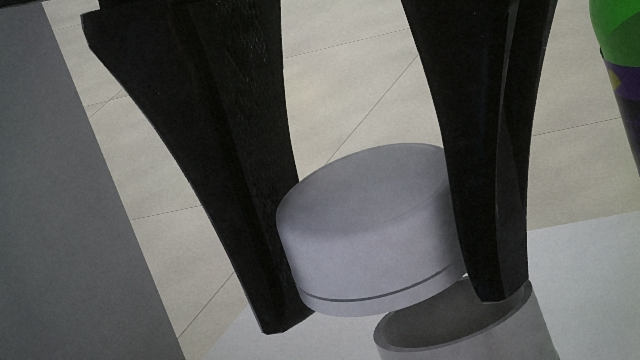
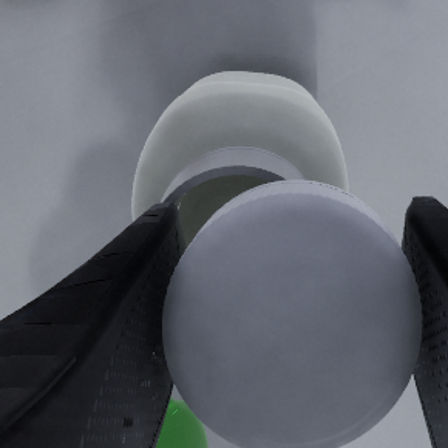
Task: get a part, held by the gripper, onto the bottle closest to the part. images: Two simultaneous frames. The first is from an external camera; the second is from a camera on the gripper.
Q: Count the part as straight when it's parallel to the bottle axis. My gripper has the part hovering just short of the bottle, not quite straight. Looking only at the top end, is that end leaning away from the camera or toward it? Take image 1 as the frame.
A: Toward the camera.
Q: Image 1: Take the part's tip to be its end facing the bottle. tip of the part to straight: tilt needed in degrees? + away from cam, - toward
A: -8°
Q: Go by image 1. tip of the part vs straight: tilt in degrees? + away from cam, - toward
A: +8°
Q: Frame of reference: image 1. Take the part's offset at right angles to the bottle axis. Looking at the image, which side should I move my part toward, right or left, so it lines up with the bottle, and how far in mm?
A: Right, 8.2 mm
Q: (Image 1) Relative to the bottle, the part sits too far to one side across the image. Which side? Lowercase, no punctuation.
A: left
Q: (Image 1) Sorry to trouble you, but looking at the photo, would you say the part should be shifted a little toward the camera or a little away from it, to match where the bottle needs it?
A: toward
